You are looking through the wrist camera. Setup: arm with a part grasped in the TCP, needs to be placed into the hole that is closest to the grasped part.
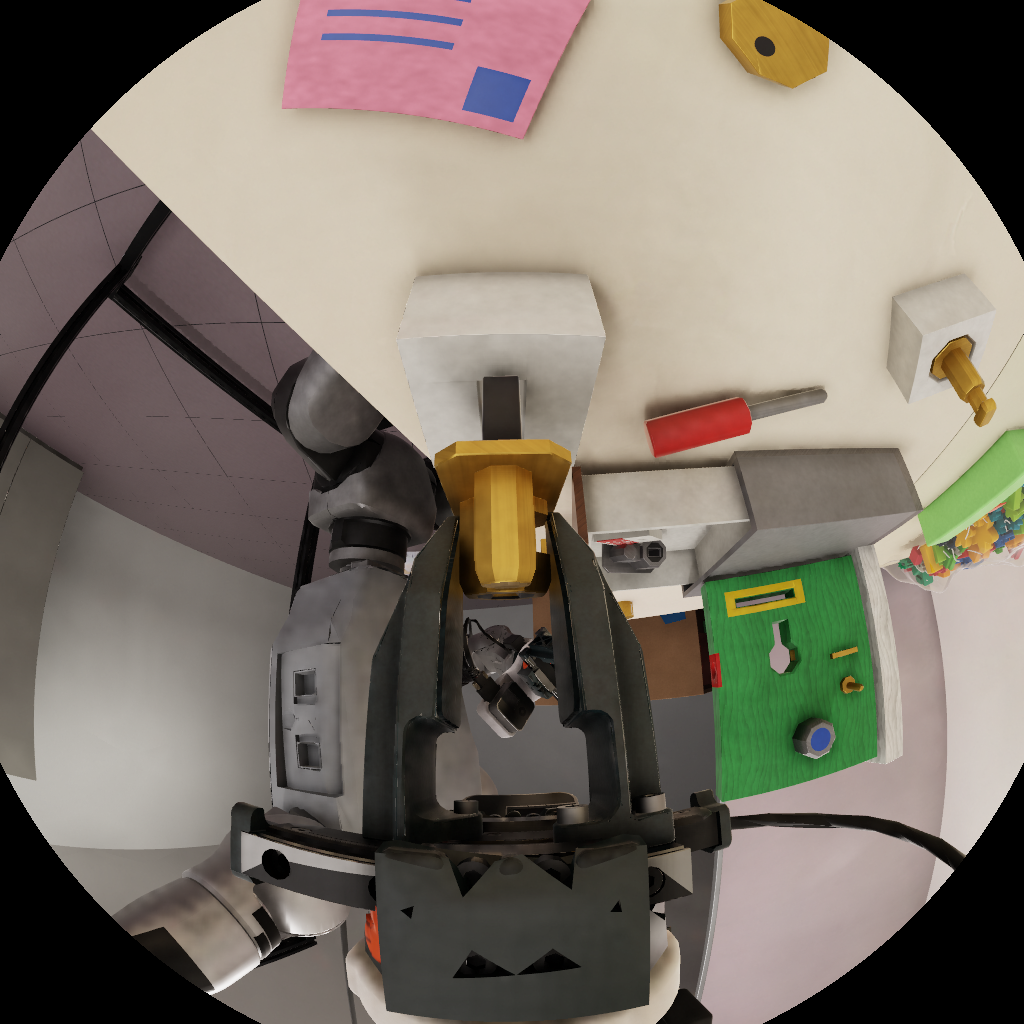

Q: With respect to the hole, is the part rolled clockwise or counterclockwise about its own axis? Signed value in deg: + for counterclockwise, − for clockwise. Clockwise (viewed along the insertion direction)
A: -1
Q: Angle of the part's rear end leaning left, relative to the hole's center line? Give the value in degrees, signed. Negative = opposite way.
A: -1
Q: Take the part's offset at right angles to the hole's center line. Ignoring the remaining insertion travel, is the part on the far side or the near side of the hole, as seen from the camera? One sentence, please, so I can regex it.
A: It is on the near side.
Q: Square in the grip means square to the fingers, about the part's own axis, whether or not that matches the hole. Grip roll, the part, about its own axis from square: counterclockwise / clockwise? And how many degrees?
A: 1° clockwise
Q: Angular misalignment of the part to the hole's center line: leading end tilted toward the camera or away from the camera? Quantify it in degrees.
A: 7° toward
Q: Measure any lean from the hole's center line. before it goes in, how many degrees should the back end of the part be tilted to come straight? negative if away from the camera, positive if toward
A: +7°
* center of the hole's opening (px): (502, 413)
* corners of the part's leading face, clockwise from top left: (482, 374), (519, 373), (516, 422), (486, 423)
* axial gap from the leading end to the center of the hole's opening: 3.5 mm
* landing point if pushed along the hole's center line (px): (501, 392)
